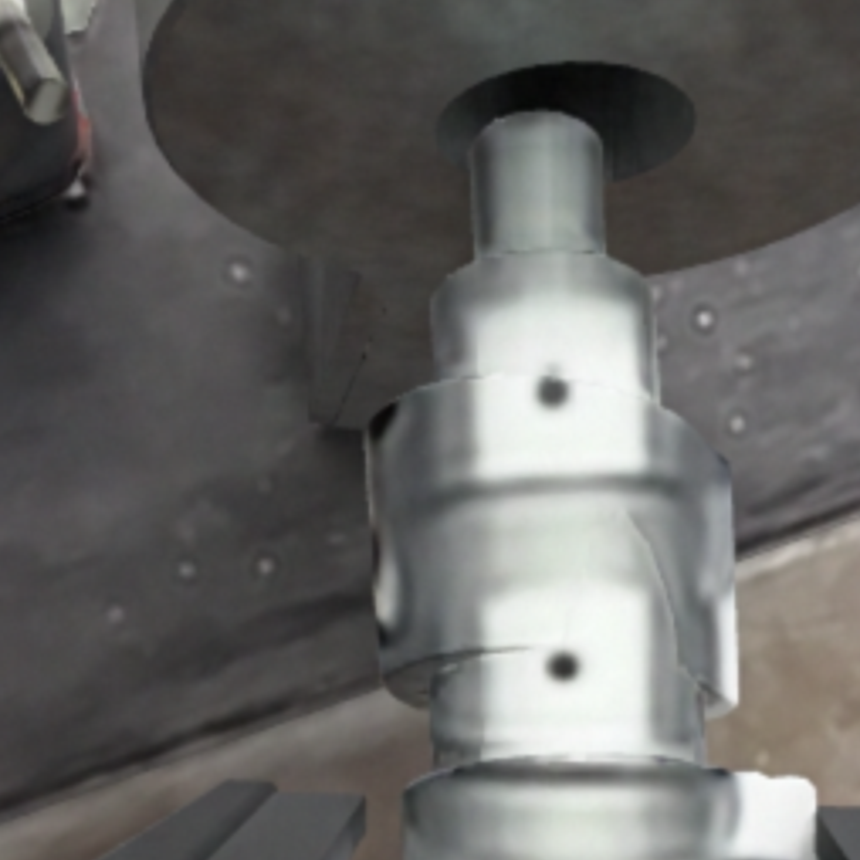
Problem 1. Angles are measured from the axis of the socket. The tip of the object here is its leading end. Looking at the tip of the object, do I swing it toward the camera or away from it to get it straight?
Toward
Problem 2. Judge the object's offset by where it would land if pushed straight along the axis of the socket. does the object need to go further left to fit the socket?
no
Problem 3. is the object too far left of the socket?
yes
